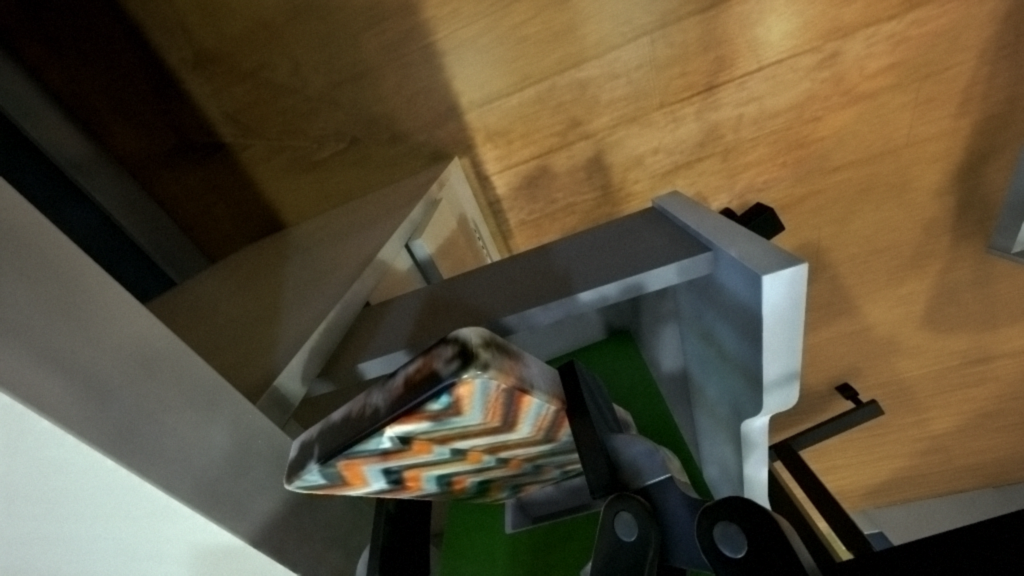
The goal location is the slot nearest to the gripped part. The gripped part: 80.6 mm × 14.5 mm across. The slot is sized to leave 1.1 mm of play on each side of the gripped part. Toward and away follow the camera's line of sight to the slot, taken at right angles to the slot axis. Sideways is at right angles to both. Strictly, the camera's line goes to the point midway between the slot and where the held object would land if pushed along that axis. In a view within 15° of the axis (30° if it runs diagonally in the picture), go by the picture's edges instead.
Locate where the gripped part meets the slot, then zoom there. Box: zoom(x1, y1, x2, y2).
zoom(380, 66, 890, 576)
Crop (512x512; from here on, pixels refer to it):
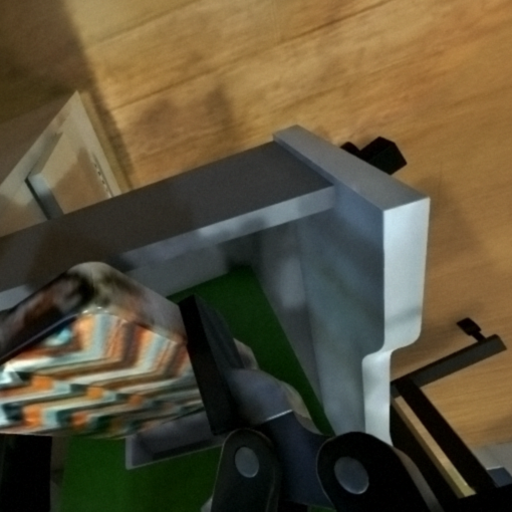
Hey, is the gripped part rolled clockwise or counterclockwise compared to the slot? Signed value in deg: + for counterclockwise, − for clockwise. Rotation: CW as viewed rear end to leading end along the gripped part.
0
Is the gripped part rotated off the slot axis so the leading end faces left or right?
right
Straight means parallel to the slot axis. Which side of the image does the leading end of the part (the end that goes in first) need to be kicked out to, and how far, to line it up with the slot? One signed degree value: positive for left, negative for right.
19°
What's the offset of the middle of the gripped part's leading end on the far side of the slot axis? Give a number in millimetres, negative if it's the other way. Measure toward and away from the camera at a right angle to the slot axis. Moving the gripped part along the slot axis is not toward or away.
1
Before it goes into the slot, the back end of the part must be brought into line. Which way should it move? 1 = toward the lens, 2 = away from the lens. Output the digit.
2
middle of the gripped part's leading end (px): [183, 396]
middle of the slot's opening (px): [204, 429]
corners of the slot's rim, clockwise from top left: [131, 432], [279, 390], [293, 425], [131, 467]
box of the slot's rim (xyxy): [131, 390, 293, 467]
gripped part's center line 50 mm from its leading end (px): [115, 380]
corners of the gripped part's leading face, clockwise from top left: [119, 407], [248, 349], [263, 383], [124, 439]
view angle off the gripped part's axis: 30 degrees
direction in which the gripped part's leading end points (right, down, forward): [0.60, 0.46, 0.65]
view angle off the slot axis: 31 degrees
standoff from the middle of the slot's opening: 28 mm
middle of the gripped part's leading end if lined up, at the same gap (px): [181, 399]
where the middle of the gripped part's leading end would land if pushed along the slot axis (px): [205, 426]
